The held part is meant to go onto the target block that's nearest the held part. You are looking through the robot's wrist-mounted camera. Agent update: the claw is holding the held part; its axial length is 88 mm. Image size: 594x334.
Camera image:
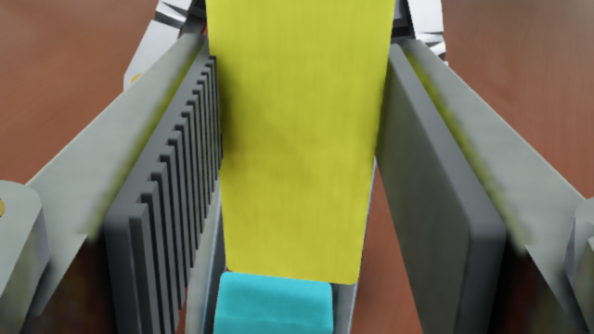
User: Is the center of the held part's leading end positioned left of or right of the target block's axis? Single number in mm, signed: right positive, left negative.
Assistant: 2.5
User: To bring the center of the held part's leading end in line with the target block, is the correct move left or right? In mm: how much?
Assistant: 2.5 mm left
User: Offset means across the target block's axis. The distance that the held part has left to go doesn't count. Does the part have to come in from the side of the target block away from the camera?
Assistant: No
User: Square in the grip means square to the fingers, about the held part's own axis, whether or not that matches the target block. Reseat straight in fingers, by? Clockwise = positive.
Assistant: -6°
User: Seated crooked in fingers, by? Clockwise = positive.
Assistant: +6°
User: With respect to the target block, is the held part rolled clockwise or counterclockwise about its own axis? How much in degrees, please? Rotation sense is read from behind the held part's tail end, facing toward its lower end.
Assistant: 6 deg clockwise
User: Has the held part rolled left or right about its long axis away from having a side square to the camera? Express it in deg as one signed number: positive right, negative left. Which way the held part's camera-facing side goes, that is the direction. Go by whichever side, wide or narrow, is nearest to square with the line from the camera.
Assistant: -6
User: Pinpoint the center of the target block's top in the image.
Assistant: (276, 297)
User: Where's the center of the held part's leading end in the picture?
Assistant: (294, 257)
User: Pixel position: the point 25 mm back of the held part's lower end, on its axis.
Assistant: (297, 171)
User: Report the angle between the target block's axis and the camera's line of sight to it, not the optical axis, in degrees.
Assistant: 39
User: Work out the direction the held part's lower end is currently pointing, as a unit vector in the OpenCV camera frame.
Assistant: [-0.02, 0.77, 0.63]
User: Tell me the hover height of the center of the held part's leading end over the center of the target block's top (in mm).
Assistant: 17.7
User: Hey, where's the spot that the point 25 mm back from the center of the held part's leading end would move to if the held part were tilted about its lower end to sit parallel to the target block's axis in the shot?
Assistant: (312, 172)
